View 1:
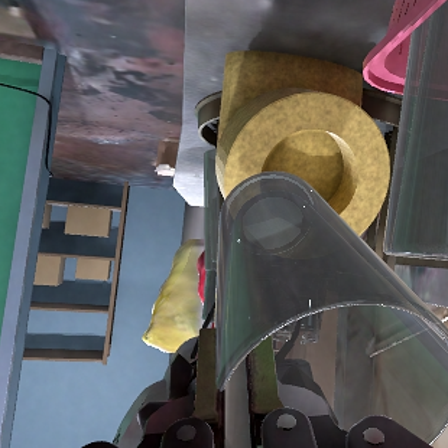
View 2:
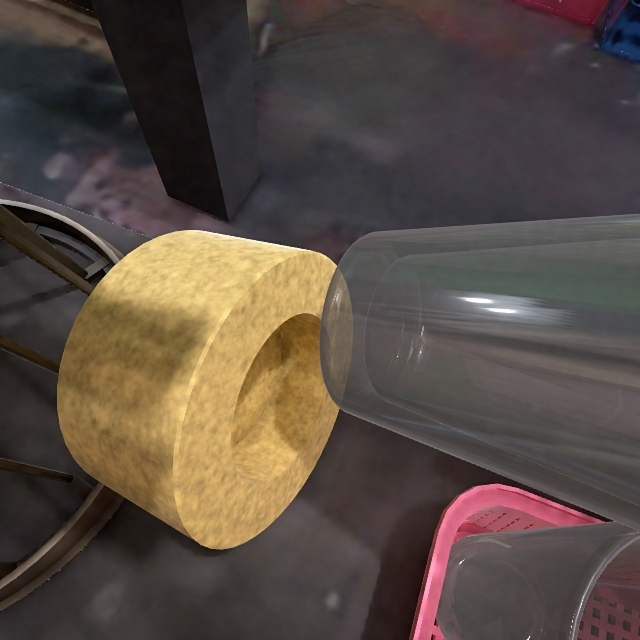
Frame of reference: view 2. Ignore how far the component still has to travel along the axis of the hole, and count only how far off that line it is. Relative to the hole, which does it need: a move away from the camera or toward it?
away
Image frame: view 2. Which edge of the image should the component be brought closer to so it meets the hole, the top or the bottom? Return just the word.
bottom
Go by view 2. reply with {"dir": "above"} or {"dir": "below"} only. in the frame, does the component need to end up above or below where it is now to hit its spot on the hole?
{"dir": "below"}
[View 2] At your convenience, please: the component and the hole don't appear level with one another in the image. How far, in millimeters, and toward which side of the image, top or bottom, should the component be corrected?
Toward the bottom, 29.7 mm
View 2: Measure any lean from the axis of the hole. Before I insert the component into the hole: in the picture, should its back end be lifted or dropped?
Dropped
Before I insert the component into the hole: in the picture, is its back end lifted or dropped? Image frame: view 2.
Lifted
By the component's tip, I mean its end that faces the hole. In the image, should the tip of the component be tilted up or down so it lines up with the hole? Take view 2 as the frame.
up
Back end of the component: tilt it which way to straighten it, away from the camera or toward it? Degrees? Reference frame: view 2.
Away from the camera, 6.9°
